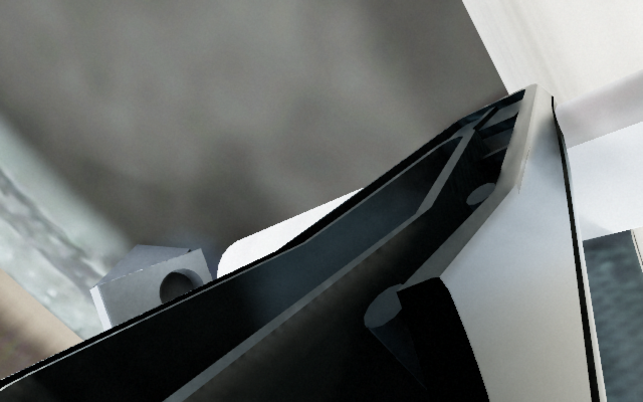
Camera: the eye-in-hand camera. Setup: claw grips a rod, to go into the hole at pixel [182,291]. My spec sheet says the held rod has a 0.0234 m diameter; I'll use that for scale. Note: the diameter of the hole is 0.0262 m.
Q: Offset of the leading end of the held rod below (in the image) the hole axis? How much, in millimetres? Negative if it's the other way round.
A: 5.6
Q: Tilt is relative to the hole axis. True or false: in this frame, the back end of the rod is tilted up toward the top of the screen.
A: True
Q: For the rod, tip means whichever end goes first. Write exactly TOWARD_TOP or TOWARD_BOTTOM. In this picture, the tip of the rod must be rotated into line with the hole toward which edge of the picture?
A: TOWARD_TOP
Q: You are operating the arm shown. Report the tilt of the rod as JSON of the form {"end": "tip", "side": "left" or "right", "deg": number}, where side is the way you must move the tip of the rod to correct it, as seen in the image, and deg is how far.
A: {"end": "tip", "side": "right", "deg": 2}
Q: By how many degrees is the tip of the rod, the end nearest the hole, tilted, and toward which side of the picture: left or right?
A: 2° to the left
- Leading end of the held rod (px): (254, 277)
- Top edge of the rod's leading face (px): (255, 238)
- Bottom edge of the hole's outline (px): (180, 314)
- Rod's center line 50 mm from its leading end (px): (358, 242)
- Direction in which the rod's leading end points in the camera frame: [-0.55, 0.28, 0.79]
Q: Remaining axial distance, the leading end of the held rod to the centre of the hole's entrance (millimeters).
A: Unclear when looking along the axis: about 136 to 165 mm. A side view would settle it.
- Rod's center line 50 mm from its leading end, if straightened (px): (351, 255)
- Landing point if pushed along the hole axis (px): (151, 300)
